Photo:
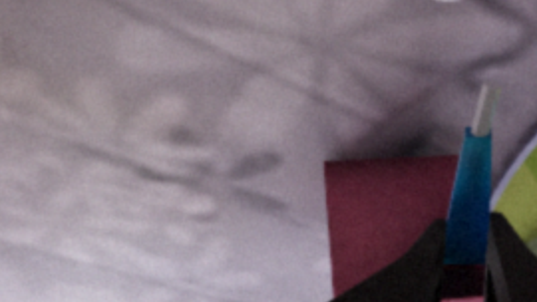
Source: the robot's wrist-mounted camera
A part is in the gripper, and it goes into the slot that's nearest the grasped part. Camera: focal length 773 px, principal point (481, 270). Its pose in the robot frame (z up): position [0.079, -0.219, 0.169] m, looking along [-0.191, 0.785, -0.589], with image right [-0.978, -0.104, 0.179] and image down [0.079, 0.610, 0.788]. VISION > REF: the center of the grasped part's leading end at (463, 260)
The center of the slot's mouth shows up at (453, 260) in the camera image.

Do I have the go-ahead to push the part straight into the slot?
Not yet. Tilt the part's rear end 12.7 degrees towards the camera, pivoting on its leading end. Turn it 12.0 degrees counterclockwise, as seen from its rear end. Shift the part 2.8 mm left. Then guide it straight in.

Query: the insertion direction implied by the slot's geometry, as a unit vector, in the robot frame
[0.00, 1.00, 0.00]

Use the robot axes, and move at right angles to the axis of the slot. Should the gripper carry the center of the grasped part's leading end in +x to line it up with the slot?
yes

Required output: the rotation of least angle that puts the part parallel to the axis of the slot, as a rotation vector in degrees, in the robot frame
[-12, 0, 3]

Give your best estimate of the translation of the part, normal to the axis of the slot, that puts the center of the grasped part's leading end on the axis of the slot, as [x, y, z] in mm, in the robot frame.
[2.6, 0.0, -0.9]

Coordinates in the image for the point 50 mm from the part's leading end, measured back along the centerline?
(485, 93)

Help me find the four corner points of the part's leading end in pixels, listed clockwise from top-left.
(439, 252), (488, 257), (488, 268), (438, 264)

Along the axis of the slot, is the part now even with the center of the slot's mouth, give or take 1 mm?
yes

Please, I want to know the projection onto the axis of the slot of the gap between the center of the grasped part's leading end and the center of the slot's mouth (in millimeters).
0.8 mm

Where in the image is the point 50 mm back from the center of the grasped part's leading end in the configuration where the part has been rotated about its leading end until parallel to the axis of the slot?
(483, 121)

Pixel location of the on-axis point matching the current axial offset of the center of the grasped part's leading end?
(453, 258)

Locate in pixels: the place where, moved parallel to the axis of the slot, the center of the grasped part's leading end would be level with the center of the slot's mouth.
(463, 262)
